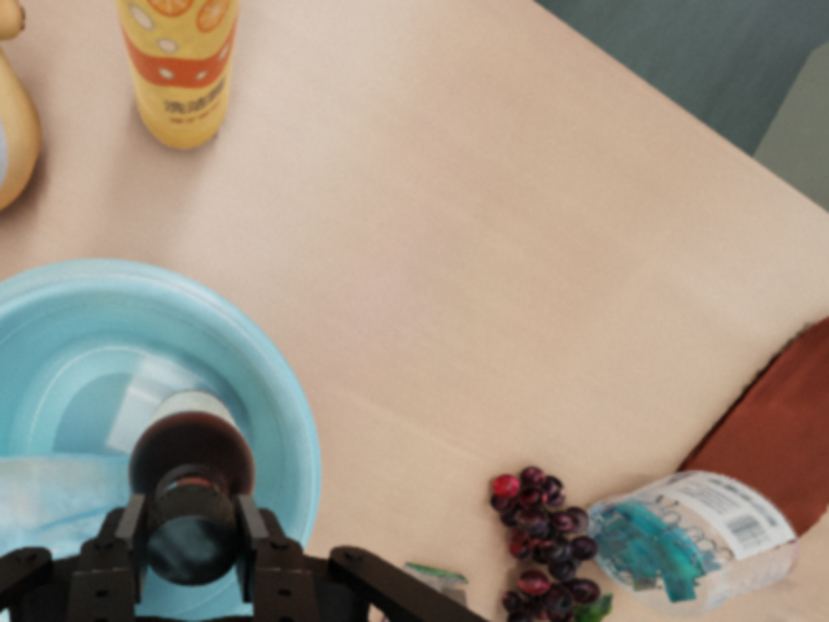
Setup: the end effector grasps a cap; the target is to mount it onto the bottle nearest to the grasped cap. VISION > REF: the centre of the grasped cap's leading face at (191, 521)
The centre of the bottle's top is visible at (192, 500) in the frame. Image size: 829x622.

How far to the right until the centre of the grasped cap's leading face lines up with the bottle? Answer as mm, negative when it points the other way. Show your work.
Leading end at (191, 521), bottle at (192, 500)
Gap along the axis ≈ 36.1 mm
Pushed straight on, it lands at (192, 488)
Its miss has a component of 0.2 px to the right
Scale that way ≈ 2.33 px/mm
Offset = 0.2 / 2.33 = 0.1 mm
So: -0.1
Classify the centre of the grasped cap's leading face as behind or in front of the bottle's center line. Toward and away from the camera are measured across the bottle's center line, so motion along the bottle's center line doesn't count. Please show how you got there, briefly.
Leading end at (191, 521), bottle at (192, 500)
Gap along the axis ≈ 36.1 mm
Pushed straight on, it lands at (192, 488)
Its miss has a component of 11.6 px toward the viewer
Scale that way ≈ 2.2 px/mm
Offset = 11.6 / 2.2 = 5.3 mm
So: In front
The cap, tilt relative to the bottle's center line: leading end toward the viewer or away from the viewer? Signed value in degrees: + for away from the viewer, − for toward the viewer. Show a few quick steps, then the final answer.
If it were straight, the cap would be seen about 22° from end-on
It's seen about 36° from end-on
Its back end leans 36 - 22 = 14° away from the viewer, so its leading end points toward the viewer
So: -14
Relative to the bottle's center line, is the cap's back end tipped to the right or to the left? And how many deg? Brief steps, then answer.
Leading end at (191, 521)
10 mm back along its center line: (191, 539)
If it were straight, that would be at (191, 532)
The difference has a component of 0.3 px to the right
At about 3.04 px/mm, that's 0.3 / 3.04 = 0.1 mm
Its back end leans asin(0.1 / 10) = 1° that way, so its leading end points to the left
So: Right, 1°
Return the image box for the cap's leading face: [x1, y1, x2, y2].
[147, 483, 235, 554]
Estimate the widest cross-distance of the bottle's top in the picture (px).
74 px
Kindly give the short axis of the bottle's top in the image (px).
69 px
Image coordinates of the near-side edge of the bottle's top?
(192, 464)
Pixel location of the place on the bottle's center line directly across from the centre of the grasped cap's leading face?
(191, 534)
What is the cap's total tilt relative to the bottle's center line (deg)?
14°
